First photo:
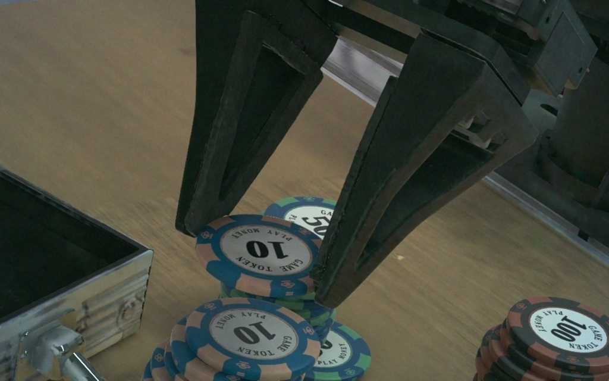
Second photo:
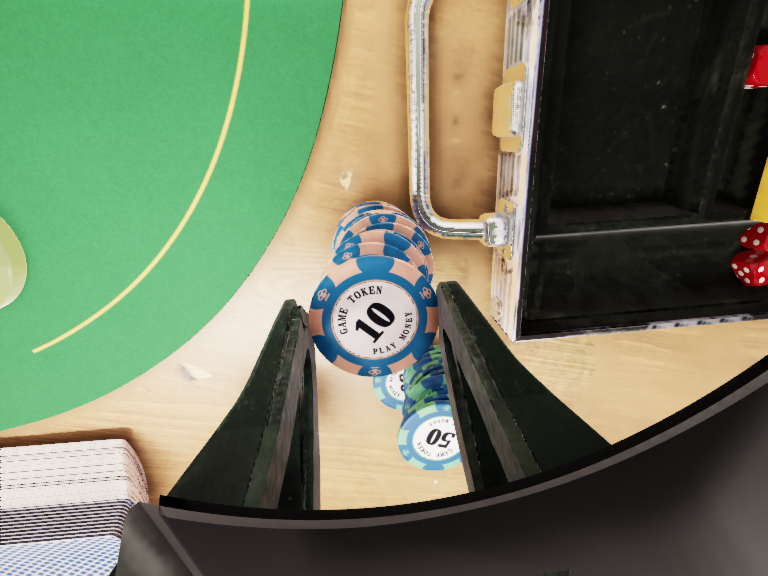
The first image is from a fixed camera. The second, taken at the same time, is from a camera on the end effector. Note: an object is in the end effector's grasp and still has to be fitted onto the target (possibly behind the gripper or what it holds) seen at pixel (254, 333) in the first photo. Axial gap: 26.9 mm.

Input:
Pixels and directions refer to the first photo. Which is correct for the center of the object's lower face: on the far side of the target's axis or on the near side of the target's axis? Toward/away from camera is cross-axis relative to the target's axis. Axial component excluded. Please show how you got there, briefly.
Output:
The first photo: leading end at (264, 259), target at (254, 333)
The second photo: leading end at (374, 316), target at (371, 295)
Let g be the gap along the axis, d the offset away from the first photo's camera, and s the offset to the right in the first photo
s ≈ -1.7 mm
In the first photo it looks 20.9 mm out along the axis: 0.85 g + 0.53 d = 20.9
In the second photo it looks 6.8 mm out along the axis: 0.39 g + 0.83 d + 0.41 s = 6.8
Solving: g = 26.8 mm, d = -3.6 mm
Final answer: Near side

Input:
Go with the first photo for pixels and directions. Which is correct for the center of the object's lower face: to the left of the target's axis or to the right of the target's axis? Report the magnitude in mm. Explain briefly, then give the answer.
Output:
Leading end at (264, 259), target at (254, 333)
Gap along the axis ≈ 26.9 mm
Pushed straight on, it lands at (247, 338)
Its miss has a component of 5.9 px left
Scale that way ≈ 3.44 px/mm
Offset = 5.9 / 3.44 = 1.7 mm
Final answer: Left, 1.7 mm

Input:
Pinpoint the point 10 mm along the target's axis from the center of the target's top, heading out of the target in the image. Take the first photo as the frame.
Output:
(260, 304)

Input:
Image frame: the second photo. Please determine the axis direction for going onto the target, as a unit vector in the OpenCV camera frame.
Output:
[-0.08, -0.36, 0.93]

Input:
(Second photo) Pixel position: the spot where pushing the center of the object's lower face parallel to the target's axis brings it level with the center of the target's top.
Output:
(370, 285)
